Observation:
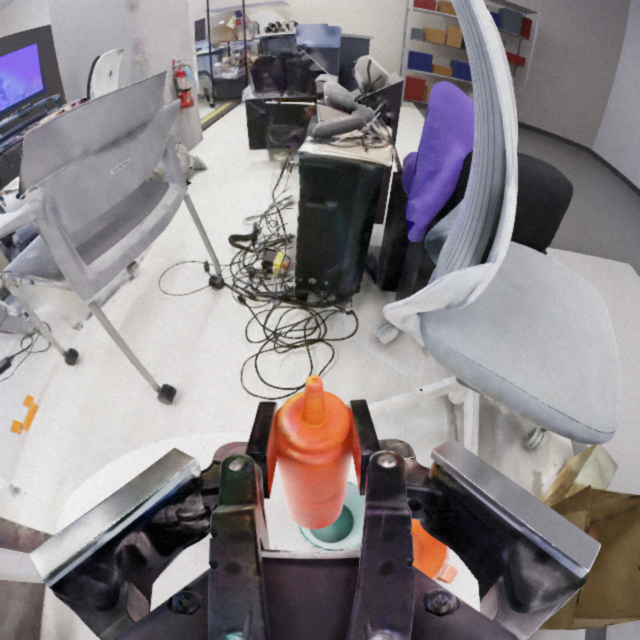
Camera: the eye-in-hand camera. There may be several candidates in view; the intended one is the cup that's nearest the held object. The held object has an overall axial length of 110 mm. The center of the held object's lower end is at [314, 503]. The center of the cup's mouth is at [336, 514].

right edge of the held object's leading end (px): [342, 503]
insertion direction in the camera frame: [-0.02, 0.65, 0.76]
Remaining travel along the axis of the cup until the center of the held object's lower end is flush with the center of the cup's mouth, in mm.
Can't tell exactly from nearly end-on: probably 0 to 14 mm. A side view would settle it.
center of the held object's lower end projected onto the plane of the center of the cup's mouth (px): [314, 504]
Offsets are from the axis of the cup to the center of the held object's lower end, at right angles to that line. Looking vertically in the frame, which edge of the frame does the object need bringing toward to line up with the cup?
The bottom edge
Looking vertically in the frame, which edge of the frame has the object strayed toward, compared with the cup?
The top edge
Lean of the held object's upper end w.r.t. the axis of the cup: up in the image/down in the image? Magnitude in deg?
up, 10°
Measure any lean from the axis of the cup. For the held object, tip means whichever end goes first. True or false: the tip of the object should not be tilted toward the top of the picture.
False
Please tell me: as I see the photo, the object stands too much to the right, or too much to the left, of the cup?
Too much to the left
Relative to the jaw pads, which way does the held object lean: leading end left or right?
left
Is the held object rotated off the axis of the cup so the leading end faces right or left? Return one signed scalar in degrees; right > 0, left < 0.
-1
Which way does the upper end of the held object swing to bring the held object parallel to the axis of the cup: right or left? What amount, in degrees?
left, 1°
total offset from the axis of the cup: 15 mm
